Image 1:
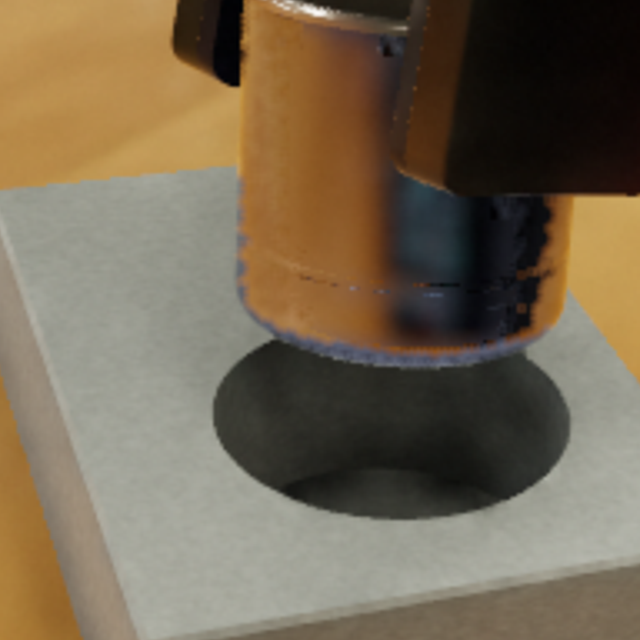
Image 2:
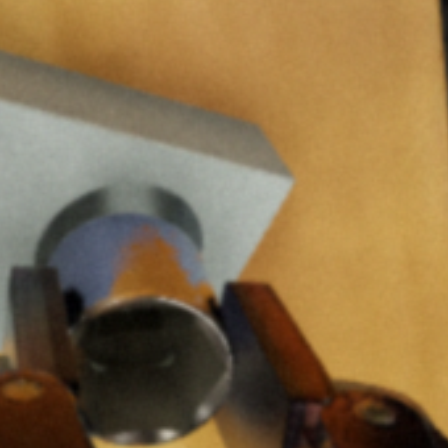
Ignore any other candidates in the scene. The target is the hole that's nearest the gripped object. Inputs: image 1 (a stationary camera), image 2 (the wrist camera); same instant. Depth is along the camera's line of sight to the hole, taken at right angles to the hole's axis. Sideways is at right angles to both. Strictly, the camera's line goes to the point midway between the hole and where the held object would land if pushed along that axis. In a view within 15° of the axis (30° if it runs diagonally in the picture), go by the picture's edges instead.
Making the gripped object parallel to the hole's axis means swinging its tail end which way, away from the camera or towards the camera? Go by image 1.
Towards
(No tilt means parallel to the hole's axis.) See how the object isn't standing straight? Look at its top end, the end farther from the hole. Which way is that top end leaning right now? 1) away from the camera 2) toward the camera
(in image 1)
1
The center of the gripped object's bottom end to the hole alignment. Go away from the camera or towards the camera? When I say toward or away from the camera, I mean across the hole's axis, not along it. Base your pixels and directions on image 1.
Towards
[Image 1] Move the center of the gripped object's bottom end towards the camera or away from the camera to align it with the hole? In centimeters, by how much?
Towards, 0.19 cm
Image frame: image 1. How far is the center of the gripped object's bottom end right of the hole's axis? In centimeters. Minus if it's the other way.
0.01
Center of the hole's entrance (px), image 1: (392, 411)
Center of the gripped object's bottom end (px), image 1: (399, 314)
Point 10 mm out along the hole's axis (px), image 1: (398, 310)
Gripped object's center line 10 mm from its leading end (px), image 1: (406, 199)
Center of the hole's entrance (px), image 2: (119, 255)
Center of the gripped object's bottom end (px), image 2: (123, 279)
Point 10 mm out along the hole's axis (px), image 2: (132, 290)
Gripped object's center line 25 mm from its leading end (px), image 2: (140, 364)
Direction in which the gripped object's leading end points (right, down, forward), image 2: [0.01, -0.46, 0.89]
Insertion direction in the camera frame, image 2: [-0.13, -0.56, 0.82]
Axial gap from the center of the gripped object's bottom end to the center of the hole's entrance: 0.85 cm
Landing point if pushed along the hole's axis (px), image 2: (111, 250)
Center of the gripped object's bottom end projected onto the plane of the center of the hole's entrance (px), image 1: (394, 399)
